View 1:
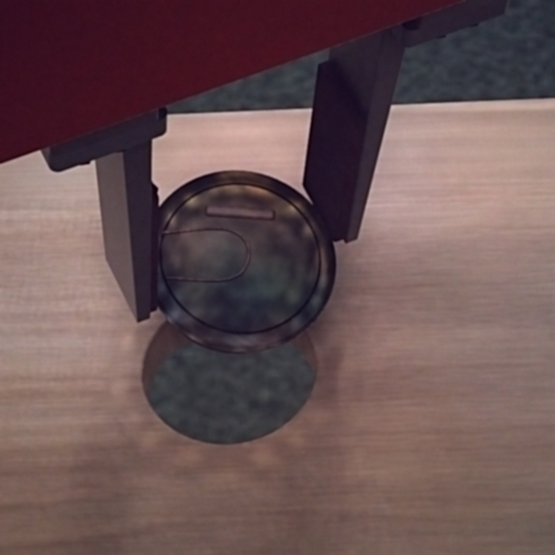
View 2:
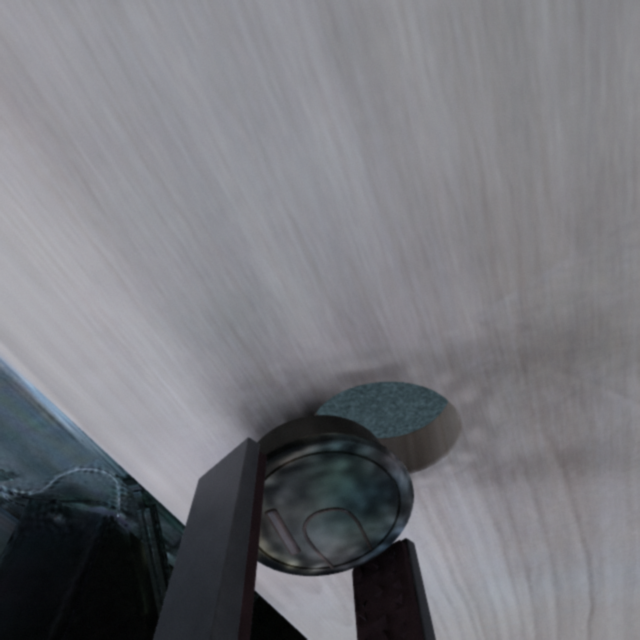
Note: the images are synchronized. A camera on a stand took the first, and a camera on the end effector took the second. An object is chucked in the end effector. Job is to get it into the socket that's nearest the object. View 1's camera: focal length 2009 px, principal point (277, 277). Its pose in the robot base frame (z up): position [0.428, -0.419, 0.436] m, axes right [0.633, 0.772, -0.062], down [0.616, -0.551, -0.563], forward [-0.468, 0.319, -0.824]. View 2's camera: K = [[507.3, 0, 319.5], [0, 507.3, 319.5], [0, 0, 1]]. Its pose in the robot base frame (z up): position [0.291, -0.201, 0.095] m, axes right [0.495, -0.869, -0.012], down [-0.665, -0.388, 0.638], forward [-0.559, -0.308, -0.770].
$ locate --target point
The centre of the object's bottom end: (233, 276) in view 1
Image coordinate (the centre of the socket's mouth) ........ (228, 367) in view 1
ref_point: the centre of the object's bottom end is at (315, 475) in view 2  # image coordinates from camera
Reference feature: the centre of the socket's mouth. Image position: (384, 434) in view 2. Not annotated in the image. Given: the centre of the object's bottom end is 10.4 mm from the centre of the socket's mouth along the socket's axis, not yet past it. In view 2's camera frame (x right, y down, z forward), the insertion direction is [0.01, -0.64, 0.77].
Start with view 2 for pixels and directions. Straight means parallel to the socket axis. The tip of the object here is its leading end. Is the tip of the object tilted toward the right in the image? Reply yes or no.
no
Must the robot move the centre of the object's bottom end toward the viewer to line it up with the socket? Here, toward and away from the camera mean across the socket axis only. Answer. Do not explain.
Yes
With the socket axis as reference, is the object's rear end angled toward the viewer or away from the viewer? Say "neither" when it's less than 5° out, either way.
Toward
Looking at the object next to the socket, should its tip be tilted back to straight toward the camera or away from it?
Its tip should be tilted back toward the camera.
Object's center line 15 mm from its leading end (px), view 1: (240, 255)
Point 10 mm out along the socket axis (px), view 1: (225, 346)
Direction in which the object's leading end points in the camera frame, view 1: [-0.13, 0.36, 0.92]
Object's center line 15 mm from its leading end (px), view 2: (322, 514)
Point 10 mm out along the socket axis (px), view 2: (387, 463)
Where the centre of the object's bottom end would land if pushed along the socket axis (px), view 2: (316, 445)
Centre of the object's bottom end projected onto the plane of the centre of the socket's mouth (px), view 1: (237, 299)
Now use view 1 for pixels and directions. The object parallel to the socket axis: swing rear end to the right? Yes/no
No
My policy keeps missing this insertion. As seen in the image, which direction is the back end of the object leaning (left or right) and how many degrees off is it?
Right, 9 degrees
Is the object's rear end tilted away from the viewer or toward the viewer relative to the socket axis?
Toward
